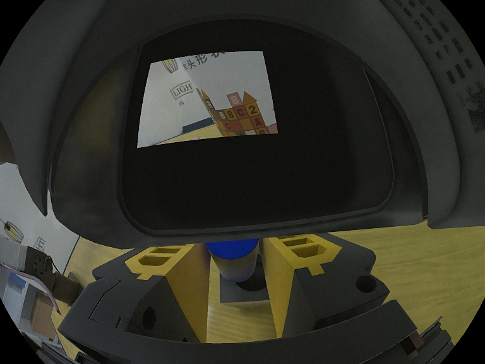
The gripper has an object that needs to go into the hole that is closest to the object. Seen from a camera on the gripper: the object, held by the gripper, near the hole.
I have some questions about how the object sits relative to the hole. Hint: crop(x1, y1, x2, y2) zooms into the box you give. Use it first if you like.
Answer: crop(200, 230, 330, 360)
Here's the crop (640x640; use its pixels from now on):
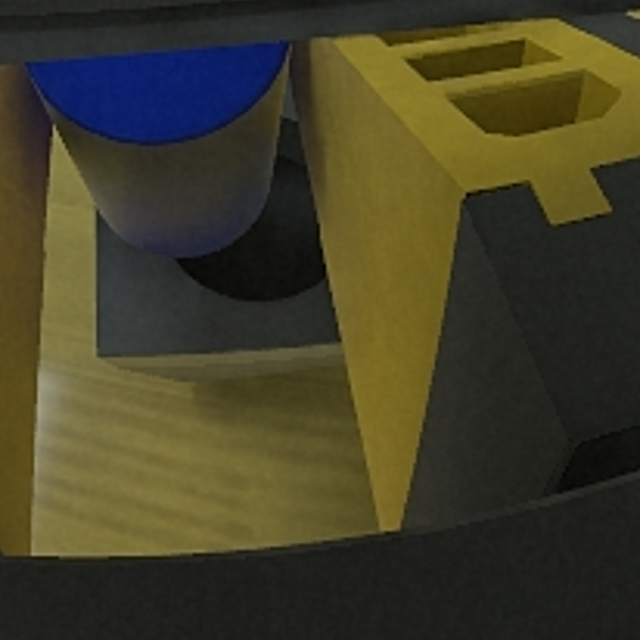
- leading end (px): x=180, y=172
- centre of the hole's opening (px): x=259, y=205
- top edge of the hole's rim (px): x=257, y=114
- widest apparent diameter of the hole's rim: 201 px
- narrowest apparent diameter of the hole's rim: 186 px
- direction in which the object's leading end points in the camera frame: [0.02, 0.67, 0.74]
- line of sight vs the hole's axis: 14 degrees
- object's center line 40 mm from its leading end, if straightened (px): x=163, y=79
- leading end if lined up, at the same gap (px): x=259, y=202
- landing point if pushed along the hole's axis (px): x=181, y=175
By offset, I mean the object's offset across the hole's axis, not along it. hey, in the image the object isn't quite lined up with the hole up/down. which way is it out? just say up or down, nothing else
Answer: up
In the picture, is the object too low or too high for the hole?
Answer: It's too high in the picture.
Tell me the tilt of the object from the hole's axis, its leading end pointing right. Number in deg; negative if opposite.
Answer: 0
